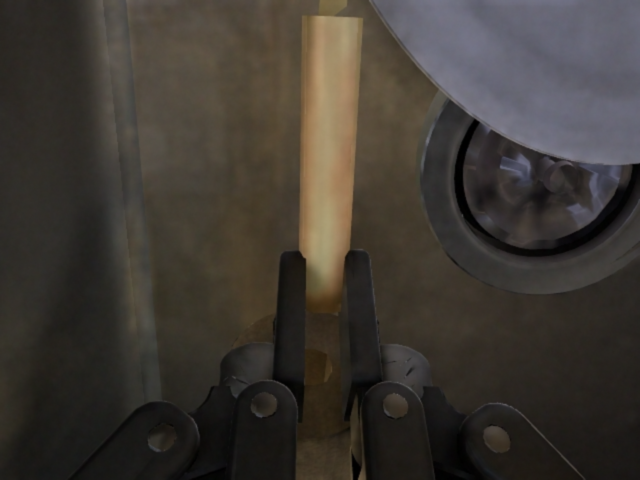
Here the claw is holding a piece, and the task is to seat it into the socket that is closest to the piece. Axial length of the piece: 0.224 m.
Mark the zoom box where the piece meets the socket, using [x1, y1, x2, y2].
[140, 140, 480, 480]
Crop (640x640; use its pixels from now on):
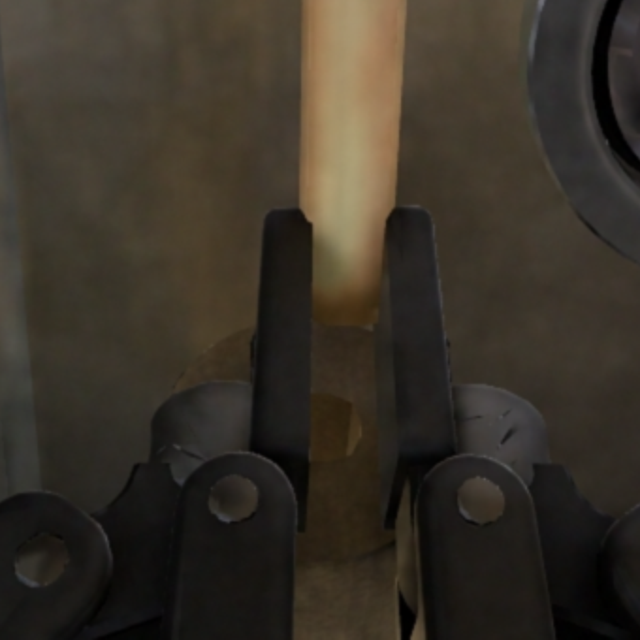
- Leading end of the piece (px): (343, 307)
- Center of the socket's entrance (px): (308, 425)
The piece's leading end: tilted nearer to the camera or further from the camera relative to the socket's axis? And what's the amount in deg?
Nearer, 15 deg
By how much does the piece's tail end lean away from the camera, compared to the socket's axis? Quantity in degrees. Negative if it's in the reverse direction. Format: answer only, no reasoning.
15
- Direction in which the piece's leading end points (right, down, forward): [-0.05, 0.91, 0.40]
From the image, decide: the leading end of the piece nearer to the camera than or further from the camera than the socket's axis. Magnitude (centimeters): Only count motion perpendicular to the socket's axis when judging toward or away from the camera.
Further, 0.76 cm
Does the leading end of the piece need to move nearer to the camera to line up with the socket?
Yes
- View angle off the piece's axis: 59 deg
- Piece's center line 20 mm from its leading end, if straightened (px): (353, 201)
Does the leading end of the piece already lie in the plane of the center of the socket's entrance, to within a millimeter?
No
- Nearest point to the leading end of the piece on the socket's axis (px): (314, 346)
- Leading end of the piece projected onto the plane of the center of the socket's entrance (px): (336, 386)
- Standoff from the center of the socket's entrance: 1.78 cm
